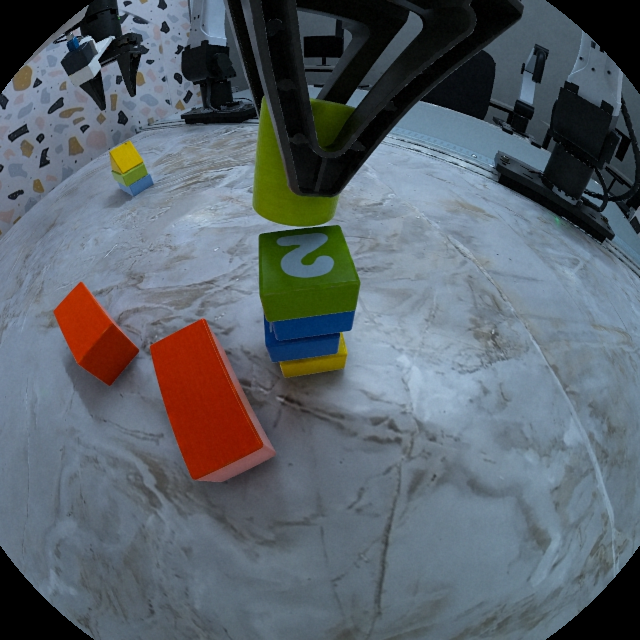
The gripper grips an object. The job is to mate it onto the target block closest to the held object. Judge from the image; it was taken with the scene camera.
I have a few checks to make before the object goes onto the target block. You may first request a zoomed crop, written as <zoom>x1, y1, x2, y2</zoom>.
<zoom>140, 80, 480, 420</zoom>
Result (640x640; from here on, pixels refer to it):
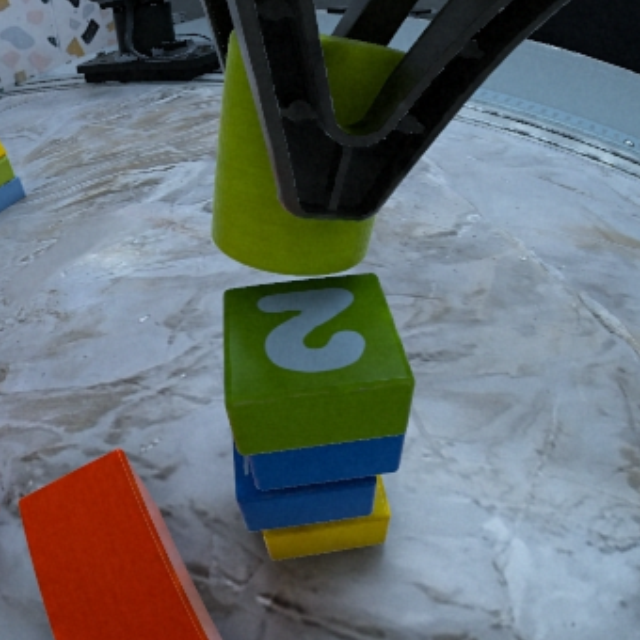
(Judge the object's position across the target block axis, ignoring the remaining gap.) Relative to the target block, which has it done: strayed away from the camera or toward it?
away
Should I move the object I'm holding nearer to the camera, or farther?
I should move it nearer.
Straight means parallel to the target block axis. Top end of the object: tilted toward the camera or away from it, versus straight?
Away
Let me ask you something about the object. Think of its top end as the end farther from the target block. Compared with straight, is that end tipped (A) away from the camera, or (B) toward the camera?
A
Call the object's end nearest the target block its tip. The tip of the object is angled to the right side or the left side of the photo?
It is angled to the left side.
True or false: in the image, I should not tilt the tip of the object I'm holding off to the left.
True
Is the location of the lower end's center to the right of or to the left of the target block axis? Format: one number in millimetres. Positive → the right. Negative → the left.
-2.6
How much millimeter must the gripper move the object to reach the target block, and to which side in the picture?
2.6 mm to the right
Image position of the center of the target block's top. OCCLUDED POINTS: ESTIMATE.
(310, 327)
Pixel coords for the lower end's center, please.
(289, 240)
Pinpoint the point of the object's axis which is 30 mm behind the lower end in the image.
(316, 80)
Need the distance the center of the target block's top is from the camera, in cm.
8.3 cm
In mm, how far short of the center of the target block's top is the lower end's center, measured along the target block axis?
5.4 mm
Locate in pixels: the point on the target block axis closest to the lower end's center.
(308, 301)
